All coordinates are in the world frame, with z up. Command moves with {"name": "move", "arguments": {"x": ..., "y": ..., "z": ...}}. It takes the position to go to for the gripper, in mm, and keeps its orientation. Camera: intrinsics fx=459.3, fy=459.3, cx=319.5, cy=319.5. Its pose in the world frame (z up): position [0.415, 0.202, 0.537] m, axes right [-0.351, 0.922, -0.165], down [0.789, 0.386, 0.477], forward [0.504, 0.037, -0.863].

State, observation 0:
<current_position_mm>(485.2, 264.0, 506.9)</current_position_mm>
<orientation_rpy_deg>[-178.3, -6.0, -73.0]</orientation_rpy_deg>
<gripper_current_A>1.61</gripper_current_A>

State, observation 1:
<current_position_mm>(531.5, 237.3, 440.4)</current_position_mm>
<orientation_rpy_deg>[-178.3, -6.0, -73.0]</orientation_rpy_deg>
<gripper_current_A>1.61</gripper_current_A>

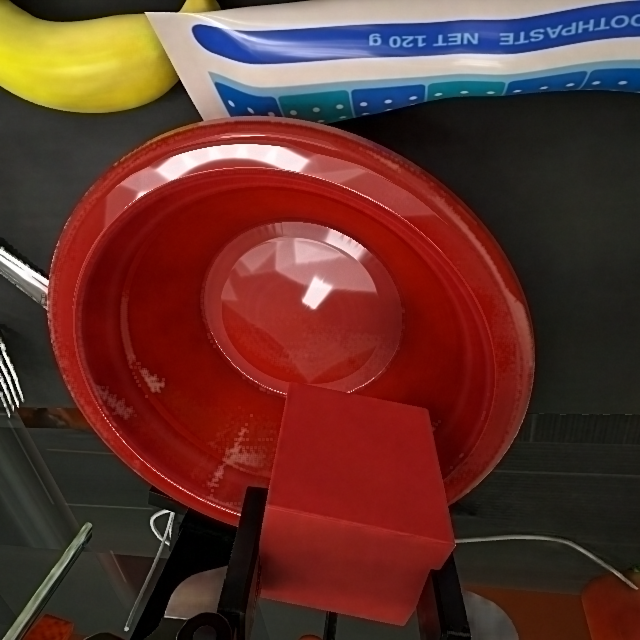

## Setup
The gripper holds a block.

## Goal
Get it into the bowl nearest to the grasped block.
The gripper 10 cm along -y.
{"name": "move", "arguments": {"x": 531.5, "y": 137.3, "z": 440.4}}
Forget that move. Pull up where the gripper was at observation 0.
(485.2, 264.0, 506.9)
